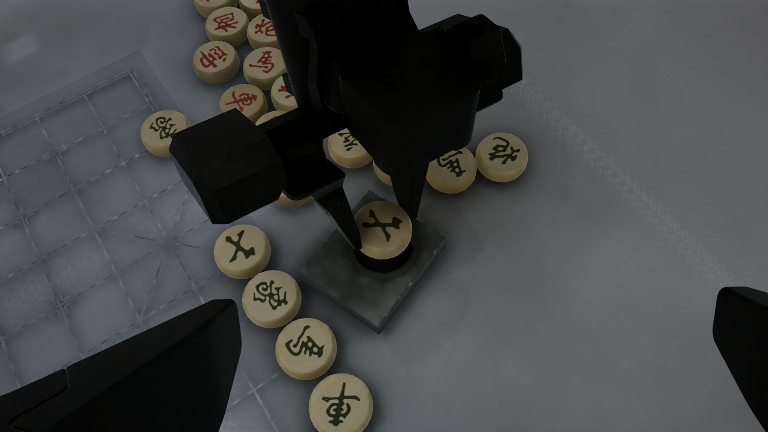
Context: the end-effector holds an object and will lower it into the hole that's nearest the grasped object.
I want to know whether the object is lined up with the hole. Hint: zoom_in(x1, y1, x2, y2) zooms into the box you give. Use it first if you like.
zoom_in(330, 210, 430, 310)
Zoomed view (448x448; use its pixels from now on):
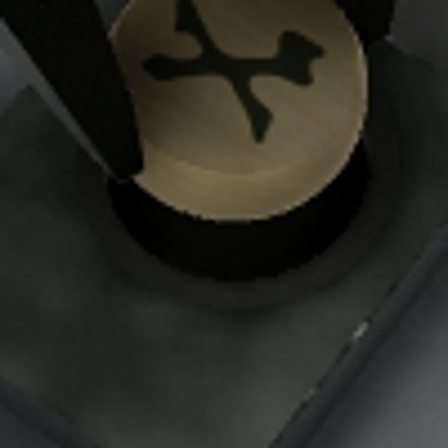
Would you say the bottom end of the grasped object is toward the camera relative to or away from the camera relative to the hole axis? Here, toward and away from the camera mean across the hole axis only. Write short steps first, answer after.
Leading end at (230, 111), hole at (237, 158)
Gap along the axis ≈ 17.9 mm
Pushed straight in, it lands at (236, 168)
Its miss has a component of 10.0 px toward the camera
Scale that way ≈ 6.22 px/mm
Offset = 10.0 / 6.22 = 1.6 mm
=> Toward
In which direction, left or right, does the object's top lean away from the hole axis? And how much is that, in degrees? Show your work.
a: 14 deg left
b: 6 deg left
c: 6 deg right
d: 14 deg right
Leading end at (230, 111)
10 mm back along its center line: (234, 76)
If it were straight, that would be at (226, 77)
The difference has a component of 8.0 px right
At about 7.4 px/mm, that's 8.0 / 7.4 = 1.1 mm
Its top leans asin(1.1 / 10) = 6° that way, so its leading end points left
=> c
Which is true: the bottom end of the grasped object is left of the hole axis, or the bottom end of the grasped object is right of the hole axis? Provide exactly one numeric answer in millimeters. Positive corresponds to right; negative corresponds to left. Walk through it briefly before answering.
Leading end at (230, 111), hole at (237, 158)
Gap along the axis ≈ 17.9 mm
Pushed straight in, it lands at (236, 168)
Its miss has a component of 2.4 px left
Scale that way ≈ 6.93 px/mm
Offset = 2.4 / 6.93 = 0.3 mm
=> -0.3
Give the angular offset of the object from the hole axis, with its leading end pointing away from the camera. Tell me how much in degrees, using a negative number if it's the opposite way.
-1
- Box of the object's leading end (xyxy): [103, 3, 356, 225]
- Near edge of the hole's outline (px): (250, 280)
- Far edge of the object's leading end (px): (218, 2)
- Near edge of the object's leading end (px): (242, 225)
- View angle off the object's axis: 29 deg
